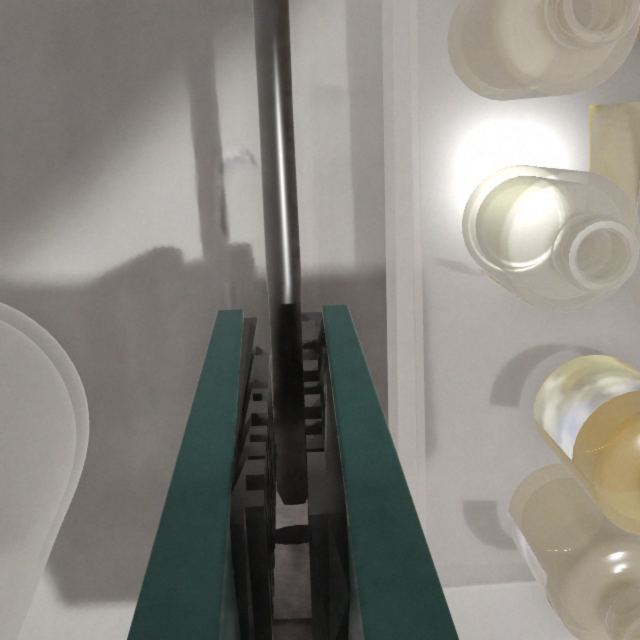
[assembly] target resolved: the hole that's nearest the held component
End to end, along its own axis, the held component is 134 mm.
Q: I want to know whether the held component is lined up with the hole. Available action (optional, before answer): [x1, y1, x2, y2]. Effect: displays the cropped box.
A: [140, 330, 400, 590]
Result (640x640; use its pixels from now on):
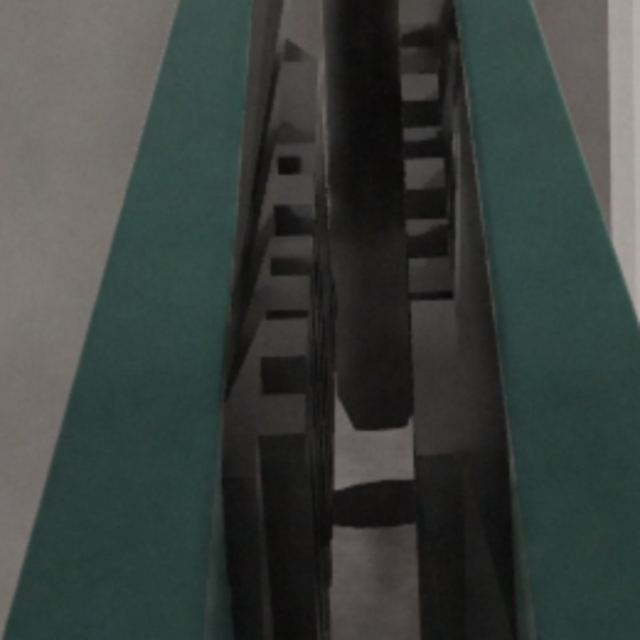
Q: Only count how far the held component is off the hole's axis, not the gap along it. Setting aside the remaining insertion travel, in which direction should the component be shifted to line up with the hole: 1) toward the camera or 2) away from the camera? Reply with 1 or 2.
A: 1
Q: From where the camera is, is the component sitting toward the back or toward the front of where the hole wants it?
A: back
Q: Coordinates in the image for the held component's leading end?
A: x=380, y=427
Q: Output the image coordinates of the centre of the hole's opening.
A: x=387, y=503
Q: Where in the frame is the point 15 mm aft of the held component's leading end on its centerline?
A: x=371, y=232
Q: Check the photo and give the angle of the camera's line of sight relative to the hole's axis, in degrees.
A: 60
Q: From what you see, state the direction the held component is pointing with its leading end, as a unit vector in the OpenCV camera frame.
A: [0.03, 0.96, 0.27]
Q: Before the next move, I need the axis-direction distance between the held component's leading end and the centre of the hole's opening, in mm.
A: 2
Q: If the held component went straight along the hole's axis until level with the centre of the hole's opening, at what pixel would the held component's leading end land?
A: x=382, y=457
